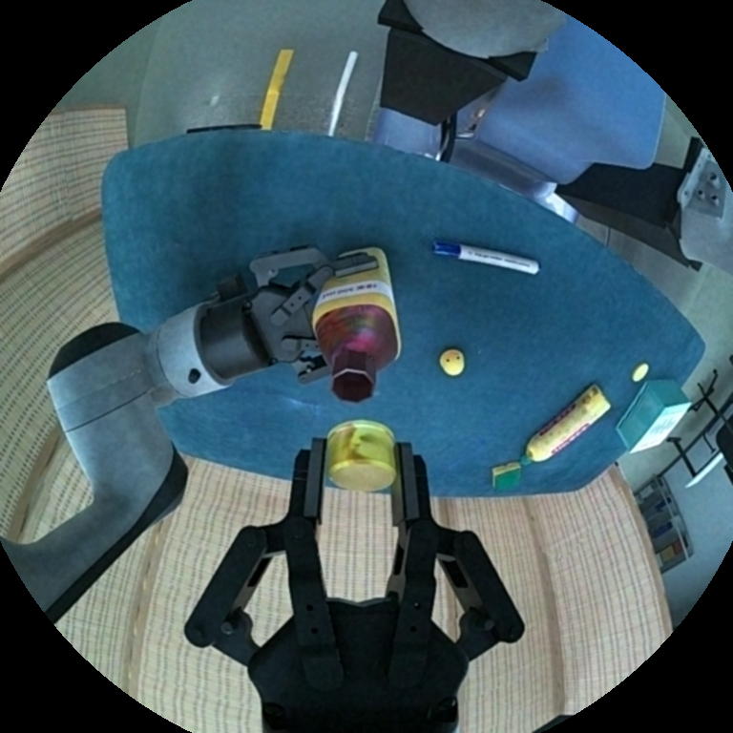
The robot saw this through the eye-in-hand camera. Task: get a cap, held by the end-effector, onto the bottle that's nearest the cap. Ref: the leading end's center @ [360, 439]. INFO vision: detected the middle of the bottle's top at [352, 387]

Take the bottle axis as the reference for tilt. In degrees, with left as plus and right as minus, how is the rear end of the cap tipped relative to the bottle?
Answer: -2°
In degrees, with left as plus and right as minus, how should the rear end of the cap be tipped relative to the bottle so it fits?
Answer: +2°
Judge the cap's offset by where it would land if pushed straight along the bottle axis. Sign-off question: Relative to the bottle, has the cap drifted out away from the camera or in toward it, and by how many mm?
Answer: Out away from the camera, 3.4 mm
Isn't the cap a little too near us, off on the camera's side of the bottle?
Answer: No
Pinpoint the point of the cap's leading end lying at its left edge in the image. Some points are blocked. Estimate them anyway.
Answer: [327, 438]
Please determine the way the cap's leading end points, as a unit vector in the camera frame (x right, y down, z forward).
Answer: [-0.02, -0.64, 0.76]
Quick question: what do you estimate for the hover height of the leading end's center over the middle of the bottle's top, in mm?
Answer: 34.9
